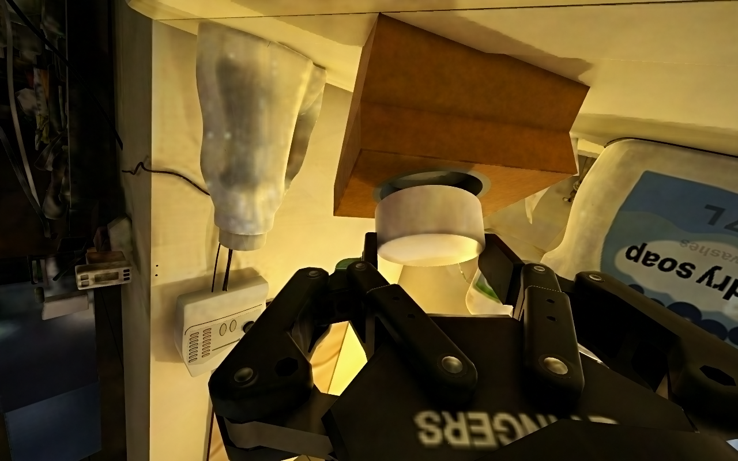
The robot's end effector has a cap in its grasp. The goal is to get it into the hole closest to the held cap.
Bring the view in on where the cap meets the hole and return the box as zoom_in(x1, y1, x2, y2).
zoom_in(300, 100, 490, 290)
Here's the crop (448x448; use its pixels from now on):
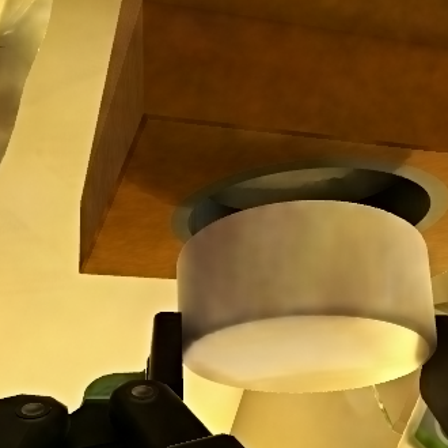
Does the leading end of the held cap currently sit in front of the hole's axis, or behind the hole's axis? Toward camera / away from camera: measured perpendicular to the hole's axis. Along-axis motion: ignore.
in front
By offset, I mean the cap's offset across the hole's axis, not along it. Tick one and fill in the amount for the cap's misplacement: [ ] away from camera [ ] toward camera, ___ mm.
Toward camera, 12.1 mm
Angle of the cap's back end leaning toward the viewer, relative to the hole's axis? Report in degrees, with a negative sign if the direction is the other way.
8
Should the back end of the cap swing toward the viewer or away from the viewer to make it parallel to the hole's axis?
away
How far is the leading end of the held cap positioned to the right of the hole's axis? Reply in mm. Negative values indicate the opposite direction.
-2.7
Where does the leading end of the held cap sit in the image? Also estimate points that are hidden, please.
[297, 261]
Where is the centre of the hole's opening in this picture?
[305, 220]
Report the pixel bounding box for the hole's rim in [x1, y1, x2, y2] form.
[187, 167, 429, 258]
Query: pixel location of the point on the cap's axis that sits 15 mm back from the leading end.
[300, 315]
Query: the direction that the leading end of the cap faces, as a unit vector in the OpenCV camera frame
[0.02, -0.92, 0.39]
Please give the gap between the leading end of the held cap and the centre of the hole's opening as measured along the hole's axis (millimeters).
15.5
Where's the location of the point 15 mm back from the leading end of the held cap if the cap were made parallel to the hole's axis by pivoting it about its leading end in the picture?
[301, 318]
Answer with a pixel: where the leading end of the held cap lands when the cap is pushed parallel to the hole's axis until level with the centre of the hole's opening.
[293, 204]
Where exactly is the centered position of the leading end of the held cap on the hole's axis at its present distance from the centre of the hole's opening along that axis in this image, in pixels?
[308, 274]
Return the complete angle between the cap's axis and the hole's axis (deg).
8
